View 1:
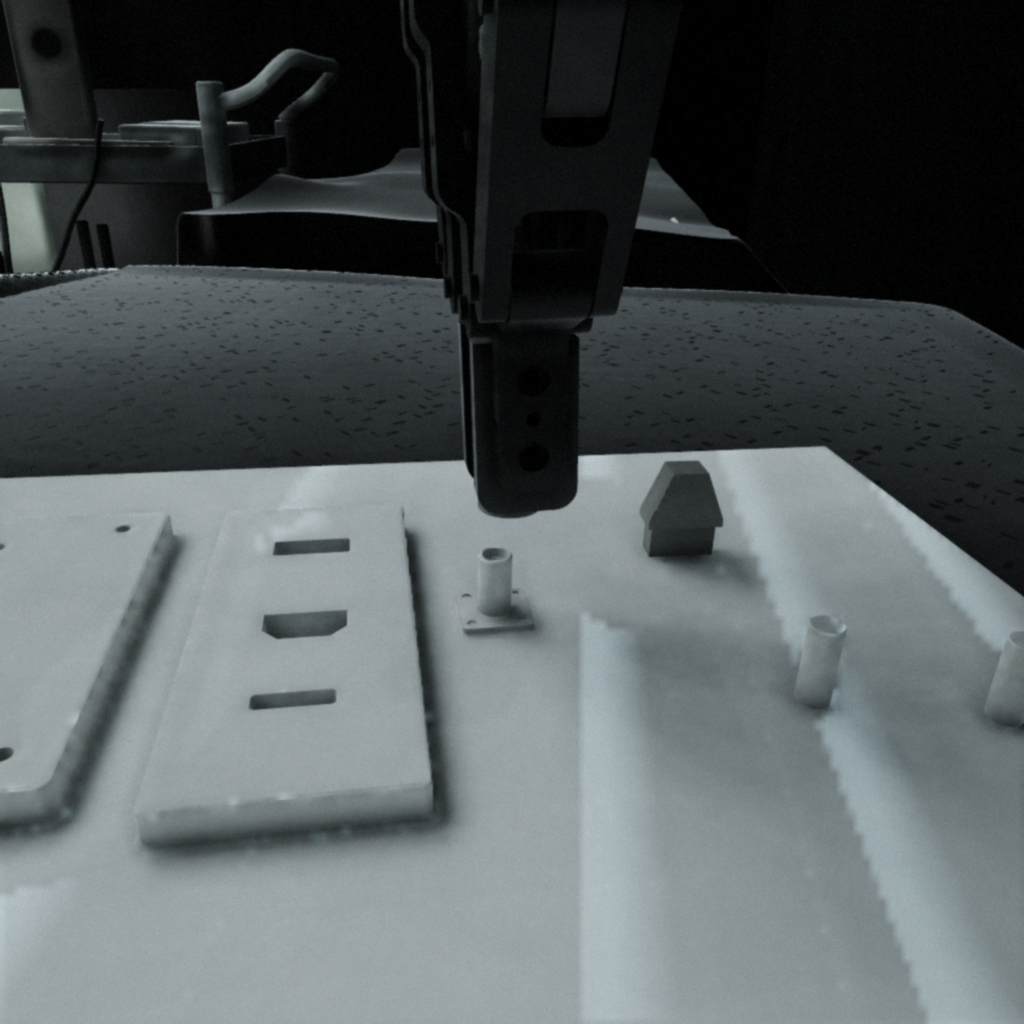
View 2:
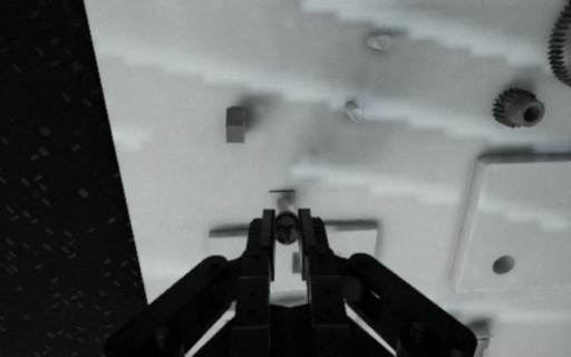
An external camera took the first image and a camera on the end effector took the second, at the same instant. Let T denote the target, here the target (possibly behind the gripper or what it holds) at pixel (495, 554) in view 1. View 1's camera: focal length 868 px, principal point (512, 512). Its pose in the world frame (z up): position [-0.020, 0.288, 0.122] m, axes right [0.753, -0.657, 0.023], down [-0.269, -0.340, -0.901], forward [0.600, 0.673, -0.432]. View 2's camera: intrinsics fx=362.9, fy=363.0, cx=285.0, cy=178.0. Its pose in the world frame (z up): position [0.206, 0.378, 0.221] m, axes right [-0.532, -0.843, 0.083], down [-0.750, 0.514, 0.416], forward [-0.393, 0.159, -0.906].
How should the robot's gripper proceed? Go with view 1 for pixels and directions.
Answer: Tilt the held object's back end 4.0° toward the viewer, pivoting on its leading end. Shift the held object 3.1 mm to the left. Then push it straight on.
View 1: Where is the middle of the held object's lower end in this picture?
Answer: (509, 507)
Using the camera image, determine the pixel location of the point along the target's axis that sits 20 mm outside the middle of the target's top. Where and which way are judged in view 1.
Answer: (496, 477)
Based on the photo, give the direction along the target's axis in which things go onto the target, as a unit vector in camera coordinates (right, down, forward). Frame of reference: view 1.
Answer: [-0.02, 0.90, 0.43]
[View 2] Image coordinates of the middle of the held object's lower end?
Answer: (286, 221)
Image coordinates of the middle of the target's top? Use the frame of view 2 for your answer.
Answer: (283, 214)
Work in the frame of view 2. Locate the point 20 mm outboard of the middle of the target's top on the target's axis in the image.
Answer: (286, 232)
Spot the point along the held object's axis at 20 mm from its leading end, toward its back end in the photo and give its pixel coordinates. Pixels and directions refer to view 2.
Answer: (287, 240)
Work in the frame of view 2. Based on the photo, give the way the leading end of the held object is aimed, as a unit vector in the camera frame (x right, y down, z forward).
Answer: [-0.01, -0.42, 0.91]
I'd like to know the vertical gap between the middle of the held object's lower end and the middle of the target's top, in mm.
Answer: 12.6 mm
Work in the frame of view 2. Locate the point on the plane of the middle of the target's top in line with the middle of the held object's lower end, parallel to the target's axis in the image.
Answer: (284, 210)
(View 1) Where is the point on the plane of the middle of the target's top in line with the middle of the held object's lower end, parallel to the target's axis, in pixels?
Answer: (508, 554)
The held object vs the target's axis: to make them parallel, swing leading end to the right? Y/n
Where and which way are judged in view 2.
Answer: No
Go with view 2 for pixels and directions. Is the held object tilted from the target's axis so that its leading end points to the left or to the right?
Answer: Right
